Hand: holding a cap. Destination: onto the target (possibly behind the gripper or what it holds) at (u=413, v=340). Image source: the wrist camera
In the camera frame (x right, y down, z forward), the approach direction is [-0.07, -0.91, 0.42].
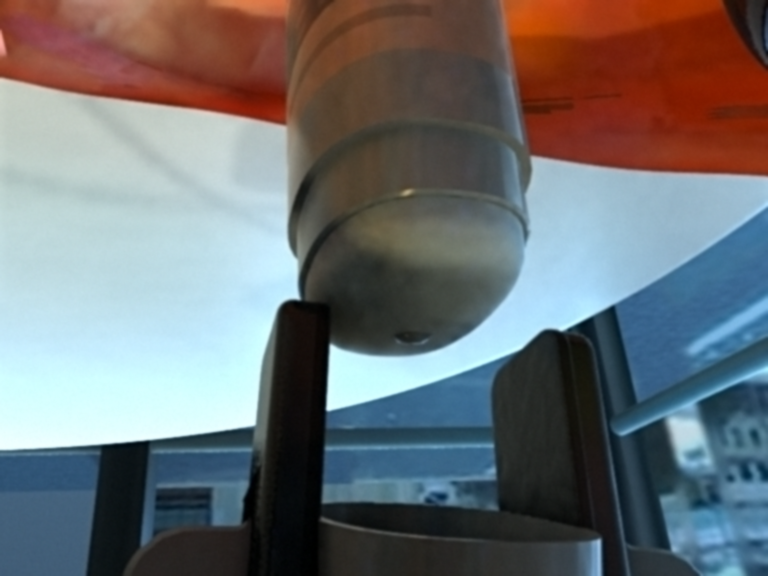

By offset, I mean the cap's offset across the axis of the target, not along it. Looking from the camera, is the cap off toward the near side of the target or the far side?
Far side

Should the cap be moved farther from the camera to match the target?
No

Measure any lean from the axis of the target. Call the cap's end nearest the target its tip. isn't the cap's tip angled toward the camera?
yes

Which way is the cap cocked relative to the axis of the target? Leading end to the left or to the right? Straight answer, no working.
Right

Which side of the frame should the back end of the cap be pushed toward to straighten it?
Right
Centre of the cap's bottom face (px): (435, 517)
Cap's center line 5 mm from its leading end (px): (434, 561)
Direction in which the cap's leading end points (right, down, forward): [0.05, -0.97, 0.24]
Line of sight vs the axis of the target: 70 deg
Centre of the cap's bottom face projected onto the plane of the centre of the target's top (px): (419, 344)
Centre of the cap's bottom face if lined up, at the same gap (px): (430, 516)
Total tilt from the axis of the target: 13 deg
